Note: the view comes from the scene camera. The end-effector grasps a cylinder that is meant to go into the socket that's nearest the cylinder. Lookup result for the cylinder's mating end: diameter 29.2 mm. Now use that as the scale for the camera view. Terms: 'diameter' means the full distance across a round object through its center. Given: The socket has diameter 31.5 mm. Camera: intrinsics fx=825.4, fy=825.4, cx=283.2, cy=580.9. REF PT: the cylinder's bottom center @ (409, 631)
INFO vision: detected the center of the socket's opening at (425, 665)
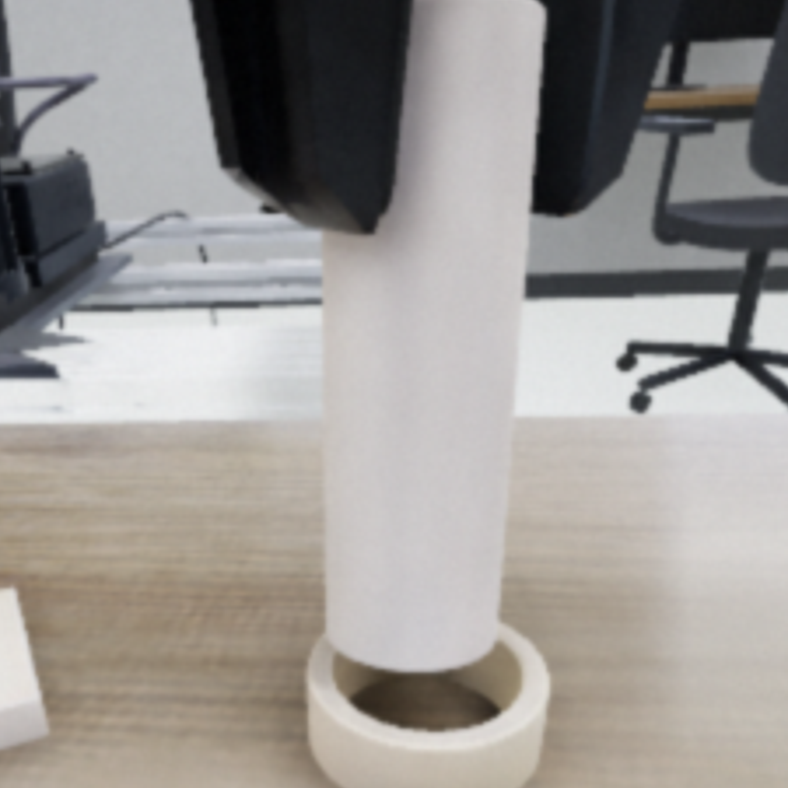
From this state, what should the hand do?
Tilt the cylinder's tail end 8.2° towards the camera, pivoting on its bottom. Move the cylinder 3 mm right and 4 mm towards the camera. Then slide it straight in.
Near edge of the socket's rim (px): (423, 729)
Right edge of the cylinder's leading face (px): (496, 635)
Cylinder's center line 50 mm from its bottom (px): (419, 332)
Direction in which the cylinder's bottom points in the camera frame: [0.03, 0.92, 0.39]
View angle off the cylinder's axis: 63.5°
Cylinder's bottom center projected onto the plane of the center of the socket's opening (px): (409, 651)
